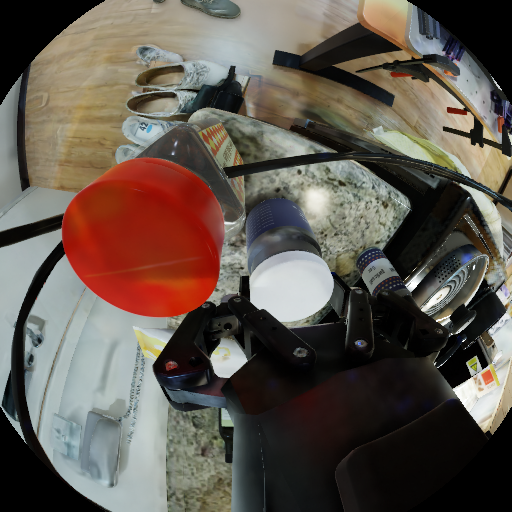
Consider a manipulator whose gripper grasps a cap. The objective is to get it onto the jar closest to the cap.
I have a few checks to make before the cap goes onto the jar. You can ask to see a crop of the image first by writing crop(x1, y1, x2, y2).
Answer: crop(220, 230, 370, 380)
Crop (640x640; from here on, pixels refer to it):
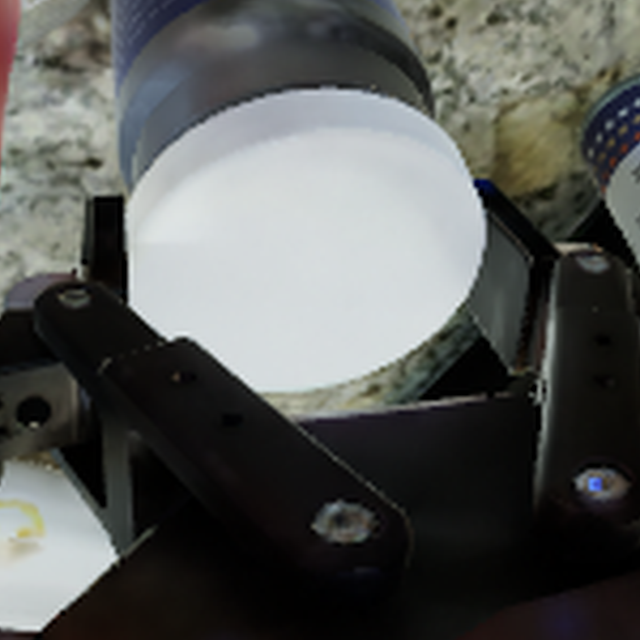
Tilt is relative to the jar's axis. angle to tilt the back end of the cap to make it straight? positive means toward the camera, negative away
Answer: -7°
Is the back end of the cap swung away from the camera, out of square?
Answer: No
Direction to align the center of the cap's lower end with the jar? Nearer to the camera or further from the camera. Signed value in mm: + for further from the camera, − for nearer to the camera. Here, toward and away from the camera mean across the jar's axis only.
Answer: -3.6
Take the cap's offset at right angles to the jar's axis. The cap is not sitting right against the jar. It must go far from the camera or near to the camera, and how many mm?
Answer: Near to the camera, by 3.6 mm.
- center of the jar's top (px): [293, 203]
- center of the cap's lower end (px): [299, 237]
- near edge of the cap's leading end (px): [263, 93]
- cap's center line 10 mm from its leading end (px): [308, 276]
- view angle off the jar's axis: 49°
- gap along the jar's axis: 5.4 mm
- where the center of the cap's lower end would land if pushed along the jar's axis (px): [294, 215]
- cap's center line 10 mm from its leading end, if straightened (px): [309, 280]
